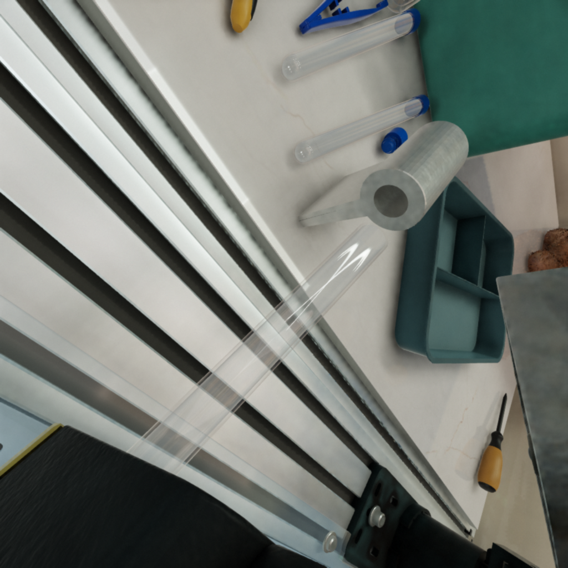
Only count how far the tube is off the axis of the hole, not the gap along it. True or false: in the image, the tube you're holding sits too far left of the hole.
False
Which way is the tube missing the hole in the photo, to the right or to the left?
It's missing it to the right.
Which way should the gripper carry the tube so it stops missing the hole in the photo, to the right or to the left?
It should carry it to the left.
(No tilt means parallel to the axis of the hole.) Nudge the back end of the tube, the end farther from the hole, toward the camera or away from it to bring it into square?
Toward the camera
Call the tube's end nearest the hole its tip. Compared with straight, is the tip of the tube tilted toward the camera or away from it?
The tip is tilted 5° toward the camera.
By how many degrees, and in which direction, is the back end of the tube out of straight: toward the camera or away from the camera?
5°, away from the camera
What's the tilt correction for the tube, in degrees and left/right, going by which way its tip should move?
2° left
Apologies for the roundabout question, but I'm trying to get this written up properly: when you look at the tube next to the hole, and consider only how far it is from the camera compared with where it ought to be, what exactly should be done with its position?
Move it farther from the camera
